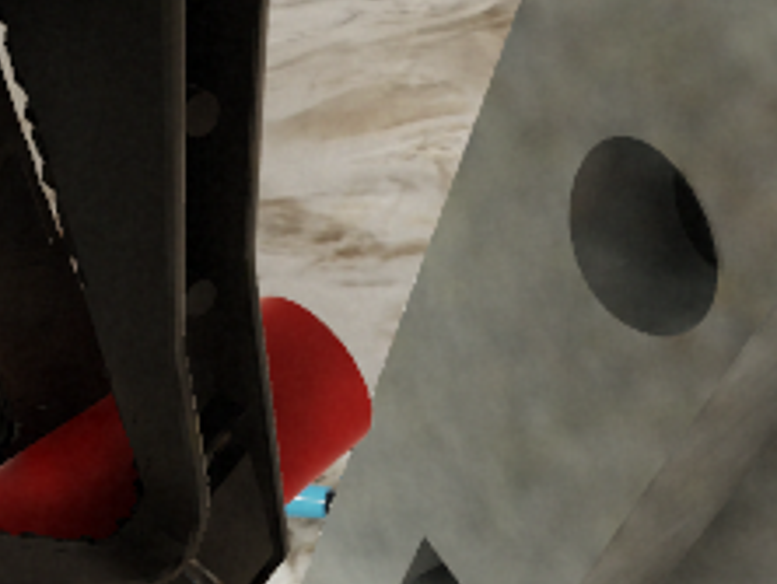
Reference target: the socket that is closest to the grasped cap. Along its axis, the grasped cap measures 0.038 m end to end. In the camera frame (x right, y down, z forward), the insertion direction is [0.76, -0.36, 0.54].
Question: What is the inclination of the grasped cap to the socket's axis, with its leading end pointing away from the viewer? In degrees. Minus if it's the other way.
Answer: +3

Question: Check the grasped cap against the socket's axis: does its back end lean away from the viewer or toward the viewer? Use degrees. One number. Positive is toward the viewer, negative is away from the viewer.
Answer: +3

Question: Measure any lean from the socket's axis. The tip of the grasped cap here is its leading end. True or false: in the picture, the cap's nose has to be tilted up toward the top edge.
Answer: False

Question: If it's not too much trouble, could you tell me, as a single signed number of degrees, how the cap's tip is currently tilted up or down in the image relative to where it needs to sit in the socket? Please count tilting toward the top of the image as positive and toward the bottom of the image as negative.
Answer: +13°

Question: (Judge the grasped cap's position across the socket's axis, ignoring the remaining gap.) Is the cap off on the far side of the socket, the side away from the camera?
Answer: Yes
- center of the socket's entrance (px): [638, 240]
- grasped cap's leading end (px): [309, 370]
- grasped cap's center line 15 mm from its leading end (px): [183, 465]
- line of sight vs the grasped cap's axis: 61°
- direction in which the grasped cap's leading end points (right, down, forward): [0.64, -0.55, 0.54]
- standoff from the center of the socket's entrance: 38 mm
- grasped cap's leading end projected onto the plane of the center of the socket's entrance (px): [615, 243]
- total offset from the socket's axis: 4 mm
